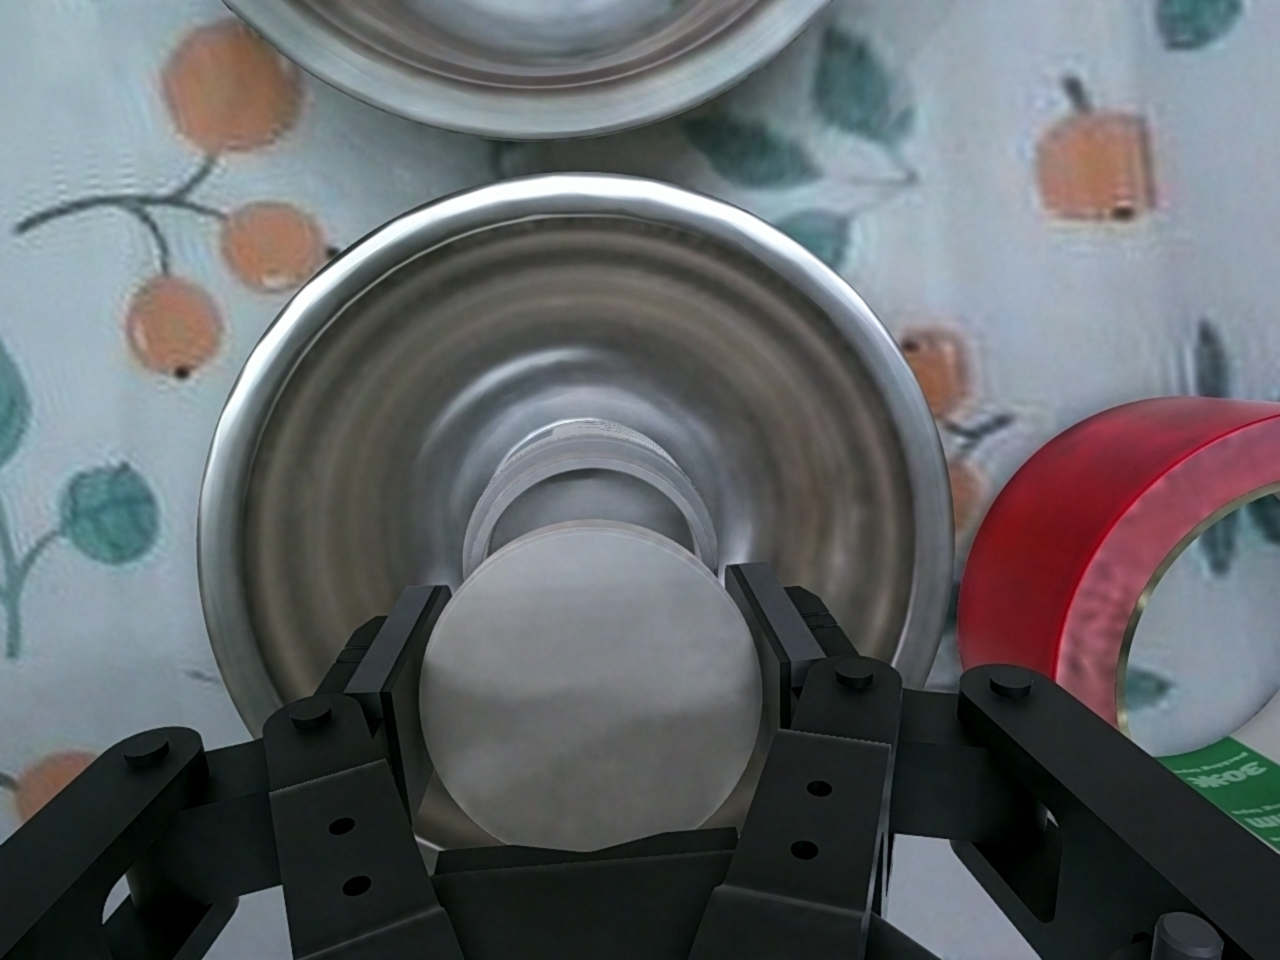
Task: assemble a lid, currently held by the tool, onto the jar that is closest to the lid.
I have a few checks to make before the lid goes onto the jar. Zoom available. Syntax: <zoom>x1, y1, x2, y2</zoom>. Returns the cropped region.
<zoom>210, 260, 910, 960</zoom>
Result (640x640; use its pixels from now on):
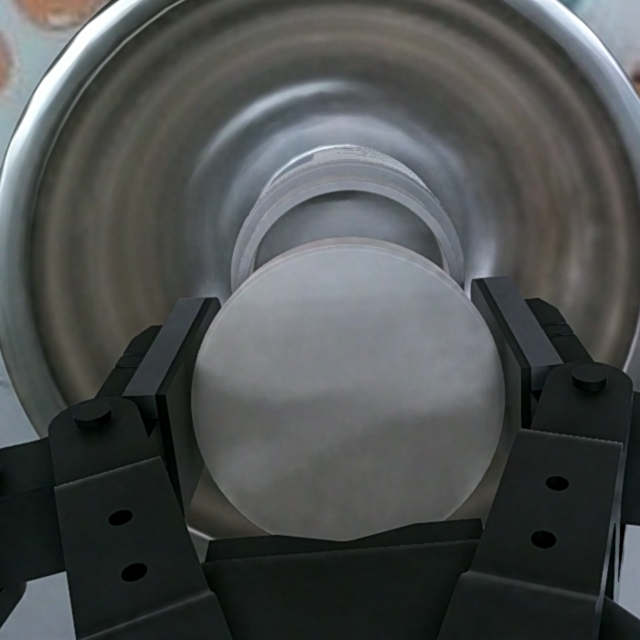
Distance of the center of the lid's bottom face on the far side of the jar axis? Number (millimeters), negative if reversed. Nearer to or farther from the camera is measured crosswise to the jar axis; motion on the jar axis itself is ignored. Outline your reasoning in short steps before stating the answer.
Leading end at (350, 381), jar at (350, 291)
Gap along the axis ≈ 14.9 mm
Pushed straight on, it lands at (348, 353)
Its miss has a component of 62.1 px to the far side
Scale that way ≈ 5.05 px/mm
Offset = 62.1 / 5.05 = 12.3 mm
=> +12.3
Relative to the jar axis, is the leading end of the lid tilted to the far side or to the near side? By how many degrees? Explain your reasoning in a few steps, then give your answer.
If it were straight, the lid would be seen about 20° from end-on
It's seen about 15° from end-on
Its tail end leans 20 - 15 = 5° to the near side, so its leading end points to the far side
=> Far side, 5°
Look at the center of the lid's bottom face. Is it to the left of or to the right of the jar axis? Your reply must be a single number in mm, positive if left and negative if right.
+0.9
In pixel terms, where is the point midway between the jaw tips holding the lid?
(349, 339)
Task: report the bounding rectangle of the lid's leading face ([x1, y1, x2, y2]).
[204, 237, 493, 522]
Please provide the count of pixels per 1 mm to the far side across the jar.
5.1
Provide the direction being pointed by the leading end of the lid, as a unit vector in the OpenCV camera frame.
[-0.04, -0.05, 1.00]
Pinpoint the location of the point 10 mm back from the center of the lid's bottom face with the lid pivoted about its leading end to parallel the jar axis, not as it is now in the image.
(351, 402)
